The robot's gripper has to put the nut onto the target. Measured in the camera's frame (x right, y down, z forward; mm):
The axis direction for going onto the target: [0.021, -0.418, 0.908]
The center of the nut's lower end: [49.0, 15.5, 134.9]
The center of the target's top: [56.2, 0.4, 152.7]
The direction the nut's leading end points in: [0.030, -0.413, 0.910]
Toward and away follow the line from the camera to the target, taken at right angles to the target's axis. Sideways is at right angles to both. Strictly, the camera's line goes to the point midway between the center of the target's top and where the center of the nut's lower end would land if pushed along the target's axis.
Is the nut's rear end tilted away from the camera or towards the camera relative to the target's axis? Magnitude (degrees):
1° towards
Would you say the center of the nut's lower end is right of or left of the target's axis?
Left
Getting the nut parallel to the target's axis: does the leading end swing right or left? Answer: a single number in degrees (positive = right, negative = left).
0
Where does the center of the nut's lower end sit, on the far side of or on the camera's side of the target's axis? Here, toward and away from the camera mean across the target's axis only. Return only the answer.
Far side
